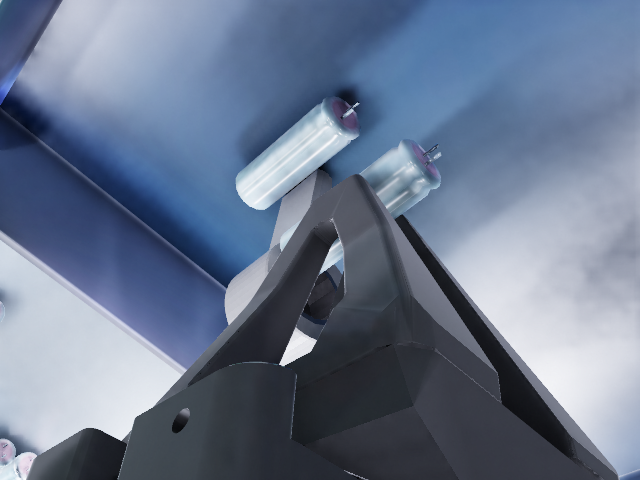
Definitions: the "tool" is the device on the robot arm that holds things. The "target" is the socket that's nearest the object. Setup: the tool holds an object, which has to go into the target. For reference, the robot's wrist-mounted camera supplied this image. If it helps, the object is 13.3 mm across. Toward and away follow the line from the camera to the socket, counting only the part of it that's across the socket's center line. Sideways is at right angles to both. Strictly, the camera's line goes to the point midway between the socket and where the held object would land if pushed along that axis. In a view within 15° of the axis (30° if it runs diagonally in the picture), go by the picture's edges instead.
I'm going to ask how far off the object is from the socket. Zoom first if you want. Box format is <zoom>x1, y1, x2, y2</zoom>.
<zoom>160, 90, 430, 360</zoom>
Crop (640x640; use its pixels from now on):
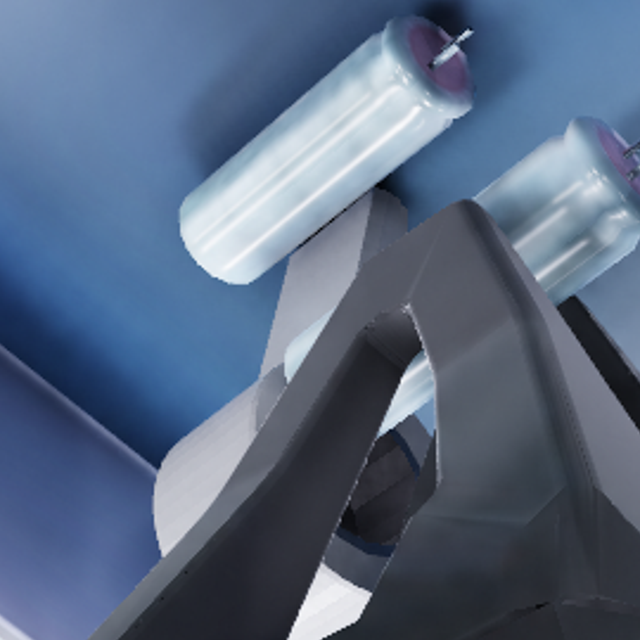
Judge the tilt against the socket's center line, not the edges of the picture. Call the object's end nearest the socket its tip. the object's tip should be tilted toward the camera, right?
no
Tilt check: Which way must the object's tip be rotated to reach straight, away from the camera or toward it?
The tip must be rotated 12.5° away from the camera.
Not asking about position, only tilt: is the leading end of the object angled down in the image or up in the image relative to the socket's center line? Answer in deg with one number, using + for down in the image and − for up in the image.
1.3
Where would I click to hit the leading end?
(324, 397)
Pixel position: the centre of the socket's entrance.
(361, 473)
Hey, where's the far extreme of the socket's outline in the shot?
(399, 444)
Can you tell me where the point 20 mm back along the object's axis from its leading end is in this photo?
(467, 288)
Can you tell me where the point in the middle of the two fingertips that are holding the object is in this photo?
(473, 283)
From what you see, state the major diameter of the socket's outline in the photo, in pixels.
155
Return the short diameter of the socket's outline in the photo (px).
96
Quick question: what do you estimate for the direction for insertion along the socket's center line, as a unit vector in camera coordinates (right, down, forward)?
[-0.66, 0.48, 0.58]
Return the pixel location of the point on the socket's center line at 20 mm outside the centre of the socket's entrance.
(492, 384)
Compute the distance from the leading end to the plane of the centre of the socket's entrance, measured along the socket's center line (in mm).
2
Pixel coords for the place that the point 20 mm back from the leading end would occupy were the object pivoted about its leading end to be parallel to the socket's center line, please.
(453, 301)
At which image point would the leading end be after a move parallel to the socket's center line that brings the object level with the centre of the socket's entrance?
(314, 404)
